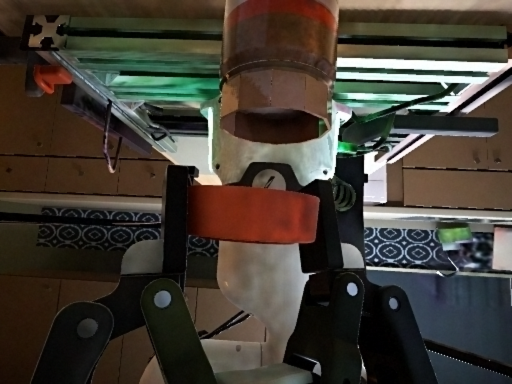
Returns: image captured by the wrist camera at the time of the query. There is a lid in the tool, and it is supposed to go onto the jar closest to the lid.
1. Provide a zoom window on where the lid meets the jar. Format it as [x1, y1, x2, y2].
[140, 10, 400, 270]
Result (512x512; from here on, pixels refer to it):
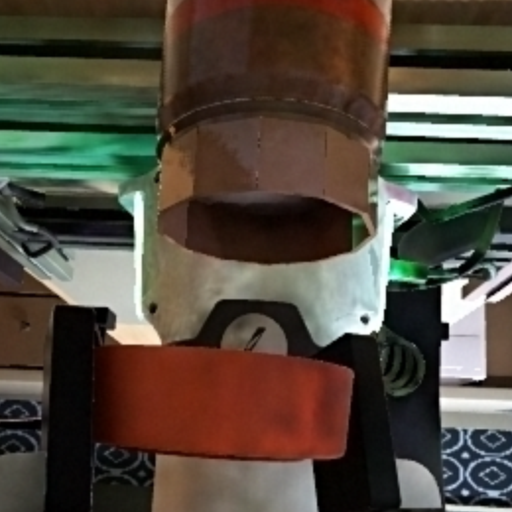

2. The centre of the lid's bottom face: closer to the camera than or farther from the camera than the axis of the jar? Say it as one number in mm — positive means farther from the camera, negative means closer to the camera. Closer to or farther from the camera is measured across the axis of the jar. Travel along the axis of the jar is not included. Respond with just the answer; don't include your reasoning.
-7.8

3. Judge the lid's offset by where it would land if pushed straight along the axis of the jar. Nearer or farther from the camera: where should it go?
farther

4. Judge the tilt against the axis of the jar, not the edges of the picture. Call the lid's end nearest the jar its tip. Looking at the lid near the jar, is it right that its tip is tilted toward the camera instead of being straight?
Yes

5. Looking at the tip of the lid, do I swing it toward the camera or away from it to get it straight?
Away

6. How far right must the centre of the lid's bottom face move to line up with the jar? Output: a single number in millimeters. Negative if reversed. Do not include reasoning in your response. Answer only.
9.0

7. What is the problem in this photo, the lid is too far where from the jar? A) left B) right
A

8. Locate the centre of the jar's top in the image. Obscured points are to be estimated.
(264, 233)

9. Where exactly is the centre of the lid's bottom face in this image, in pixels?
(215, 363)

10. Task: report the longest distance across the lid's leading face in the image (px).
278 px

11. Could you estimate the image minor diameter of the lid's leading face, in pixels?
26 px

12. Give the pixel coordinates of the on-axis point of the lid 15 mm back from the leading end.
(210, 435)

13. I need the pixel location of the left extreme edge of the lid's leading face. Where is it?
(80, 353)

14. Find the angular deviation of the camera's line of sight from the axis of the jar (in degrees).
71°

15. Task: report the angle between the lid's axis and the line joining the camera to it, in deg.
85°

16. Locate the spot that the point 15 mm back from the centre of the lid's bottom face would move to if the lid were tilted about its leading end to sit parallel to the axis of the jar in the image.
(211, 435)

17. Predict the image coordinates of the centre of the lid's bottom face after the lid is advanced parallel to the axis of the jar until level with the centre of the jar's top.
(224, 219)
